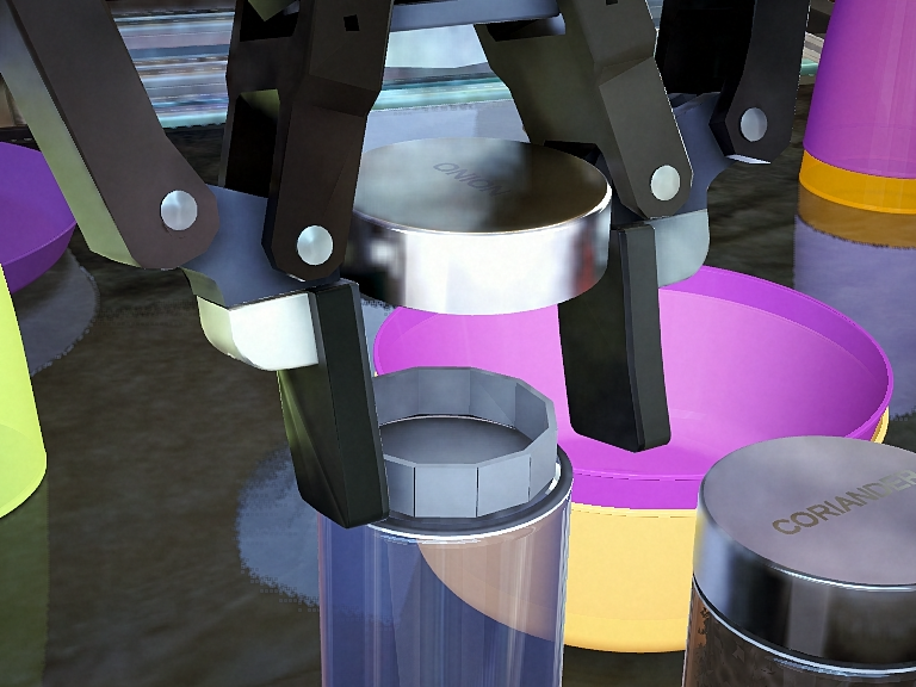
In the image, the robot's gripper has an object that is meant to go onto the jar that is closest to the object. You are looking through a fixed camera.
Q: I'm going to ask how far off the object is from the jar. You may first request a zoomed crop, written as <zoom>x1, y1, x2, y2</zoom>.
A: <zoom>220, 0, 720, 500</zoom>
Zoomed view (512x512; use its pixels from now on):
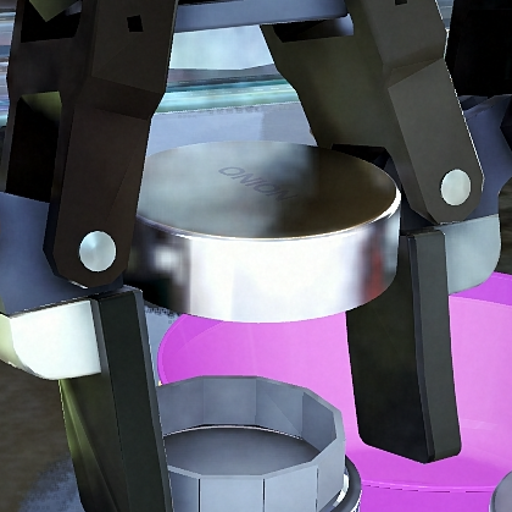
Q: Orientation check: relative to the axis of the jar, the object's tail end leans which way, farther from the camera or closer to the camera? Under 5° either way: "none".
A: none
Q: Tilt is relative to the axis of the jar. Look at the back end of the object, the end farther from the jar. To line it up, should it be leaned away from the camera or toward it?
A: Away
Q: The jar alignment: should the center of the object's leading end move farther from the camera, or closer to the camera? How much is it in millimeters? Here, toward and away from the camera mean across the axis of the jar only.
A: farther, 1.6 mm
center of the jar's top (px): (230, 424)
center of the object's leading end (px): (254, 262)
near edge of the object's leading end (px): (254, 323)
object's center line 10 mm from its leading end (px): (255, 201)
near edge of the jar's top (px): (228, 481)
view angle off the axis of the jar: 62.8°
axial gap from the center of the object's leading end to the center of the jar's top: 28.5 mm
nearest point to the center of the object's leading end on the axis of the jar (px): (232, 258)
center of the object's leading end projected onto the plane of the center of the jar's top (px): (251, 428)
